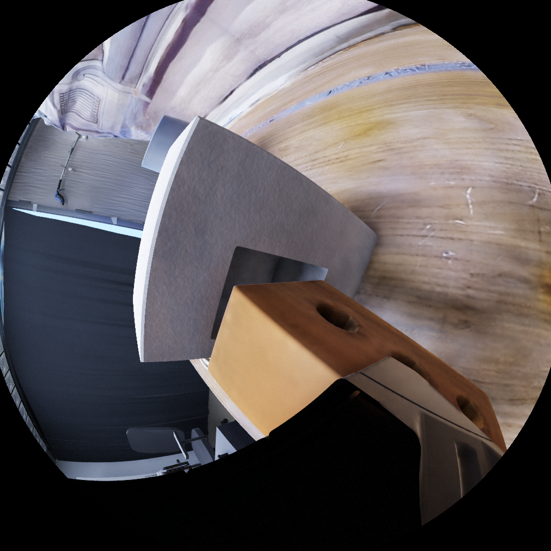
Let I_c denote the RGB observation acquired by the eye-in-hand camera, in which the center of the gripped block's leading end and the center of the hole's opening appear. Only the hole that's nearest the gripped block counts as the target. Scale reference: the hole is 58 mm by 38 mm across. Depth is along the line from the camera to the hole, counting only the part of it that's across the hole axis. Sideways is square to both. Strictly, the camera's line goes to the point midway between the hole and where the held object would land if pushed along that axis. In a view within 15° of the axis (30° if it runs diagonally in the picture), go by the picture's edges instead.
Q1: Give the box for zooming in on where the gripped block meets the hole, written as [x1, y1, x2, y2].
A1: [130, 140, 440, 450]
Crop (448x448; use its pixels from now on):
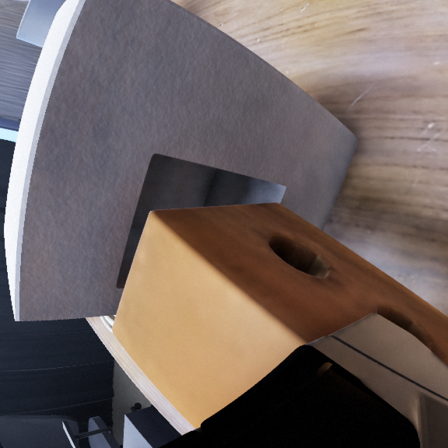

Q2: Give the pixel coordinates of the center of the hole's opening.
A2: [214, 230]

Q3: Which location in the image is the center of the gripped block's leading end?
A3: [205, 257]

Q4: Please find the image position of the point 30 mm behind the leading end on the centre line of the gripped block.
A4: [293, 330]

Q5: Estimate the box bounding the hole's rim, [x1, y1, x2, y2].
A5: [115, 152, 286, 288]

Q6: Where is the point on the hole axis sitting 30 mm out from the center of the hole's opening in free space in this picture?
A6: [289, 283]

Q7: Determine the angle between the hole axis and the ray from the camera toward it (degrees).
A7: 50°

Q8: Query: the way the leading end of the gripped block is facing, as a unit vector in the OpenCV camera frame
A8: [-0.69, -0.49, 0.54]

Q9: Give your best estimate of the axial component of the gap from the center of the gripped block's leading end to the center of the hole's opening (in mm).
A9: 9.2 mm

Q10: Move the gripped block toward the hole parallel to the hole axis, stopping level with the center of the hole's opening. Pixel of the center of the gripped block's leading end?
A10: [186, 241]

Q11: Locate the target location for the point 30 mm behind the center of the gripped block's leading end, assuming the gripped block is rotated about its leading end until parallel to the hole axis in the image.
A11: [291, 326]

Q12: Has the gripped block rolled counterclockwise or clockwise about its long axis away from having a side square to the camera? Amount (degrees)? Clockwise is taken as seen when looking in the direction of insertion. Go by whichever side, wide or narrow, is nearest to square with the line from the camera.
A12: counterclockwise, 33°

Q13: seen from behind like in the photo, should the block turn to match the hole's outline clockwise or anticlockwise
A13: clockwise

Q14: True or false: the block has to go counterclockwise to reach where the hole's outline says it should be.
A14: False.

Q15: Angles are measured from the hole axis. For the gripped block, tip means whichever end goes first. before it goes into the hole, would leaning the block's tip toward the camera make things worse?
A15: yes

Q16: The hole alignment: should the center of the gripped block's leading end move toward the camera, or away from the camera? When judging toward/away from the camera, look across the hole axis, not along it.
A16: away

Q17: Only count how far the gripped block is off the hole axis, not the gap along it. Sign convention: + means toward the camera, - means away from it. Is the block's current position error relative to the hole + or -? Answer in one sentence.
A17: The error is +.

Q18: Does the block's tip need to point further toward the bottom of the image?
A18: Yes

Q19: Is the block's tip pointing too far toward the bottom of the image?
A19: No

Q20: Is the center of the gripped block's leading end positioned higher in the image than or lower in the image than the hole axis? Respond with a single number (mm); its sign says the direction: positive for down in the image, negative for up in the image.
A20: 7.8
